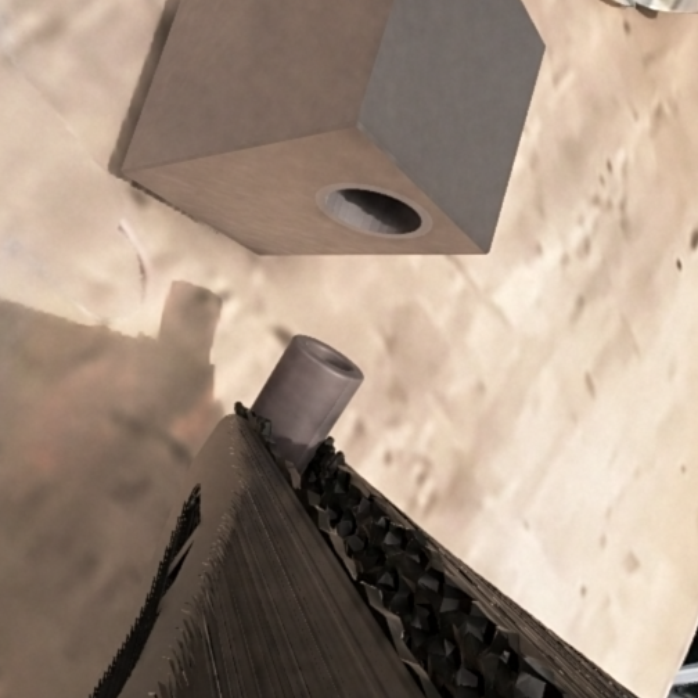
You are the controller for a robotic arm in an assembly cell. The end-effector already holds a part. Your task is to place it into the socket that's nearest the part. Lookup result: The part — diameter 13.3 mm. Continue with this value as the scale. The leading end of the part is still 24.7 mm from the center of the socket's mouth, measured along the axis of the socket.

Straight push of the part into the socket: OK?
Not yet. Tilt the part's back end 15° to the right and 23° nearer to the camera, pivoting on its leading end. Then push it straight in.
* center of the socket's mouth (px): (372, 212)
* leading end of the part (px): (329, 355)
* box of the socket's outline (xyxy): [325, 188, 421, 234]
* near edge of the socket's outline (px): (378, 192)
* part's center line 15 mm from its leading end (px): (283, 429)
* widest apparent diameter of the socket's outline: 99 px
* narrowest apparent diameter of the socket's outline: 39 px
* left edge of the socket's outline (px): (325, 200)
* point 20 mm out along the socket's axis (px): (338, 327)
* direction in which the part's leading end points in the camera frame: [0.48, -0.82, -0.30]
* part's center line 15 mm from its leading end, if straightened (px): (303, 445)
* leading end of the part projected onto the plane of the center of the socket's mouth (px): (372, 214)
